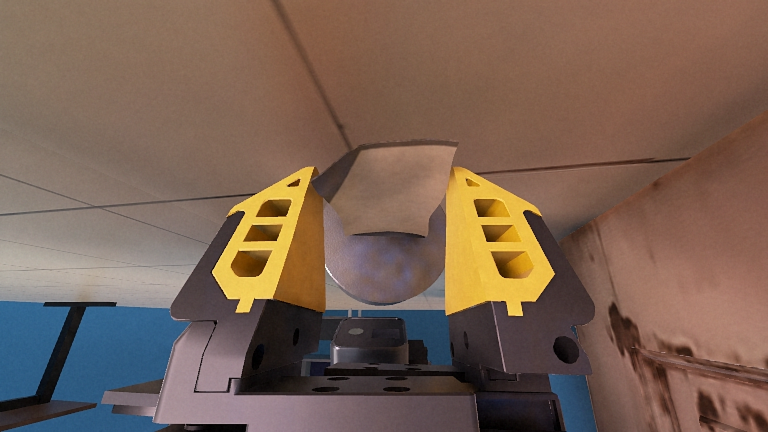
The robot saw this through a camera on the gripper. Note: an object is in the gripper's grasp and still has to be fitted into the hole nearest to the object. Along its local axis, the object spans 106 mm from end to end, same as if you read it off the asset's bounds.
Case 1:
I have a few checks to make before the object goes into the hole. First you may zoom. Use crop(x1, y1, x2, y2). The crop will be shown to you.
crop(310, 110, 460, 260)
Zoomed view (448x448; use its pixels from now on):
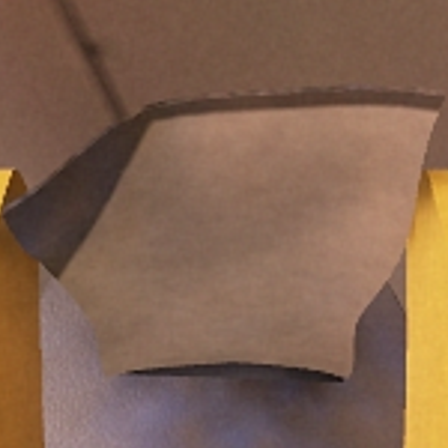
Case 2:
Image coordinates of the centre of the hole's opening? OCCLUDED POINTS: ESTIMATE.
[225, 366]
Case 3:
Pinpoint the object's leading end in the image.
[226, 369]
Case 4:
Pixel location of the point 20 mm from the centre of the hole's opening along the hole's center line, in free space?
[234, 338]
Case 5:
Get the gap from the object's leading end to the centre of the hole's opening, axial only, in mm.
5 mm
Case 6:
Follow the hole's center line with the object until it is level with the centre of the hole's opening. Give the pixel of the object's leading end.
[224, 375]
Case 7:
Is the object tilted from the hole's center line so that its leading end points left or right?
right
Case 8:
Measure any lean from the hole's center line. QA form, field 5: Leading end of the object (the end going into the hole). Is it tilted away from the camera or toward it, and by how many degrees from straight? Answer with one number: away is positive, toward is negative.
2°
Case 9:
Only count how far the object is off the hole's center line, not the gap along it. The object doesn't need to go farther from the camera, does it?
Yes, it does.
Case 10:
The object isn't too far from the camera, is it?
No, it isn't.
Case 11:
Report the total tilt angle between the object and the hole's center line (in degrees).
5°
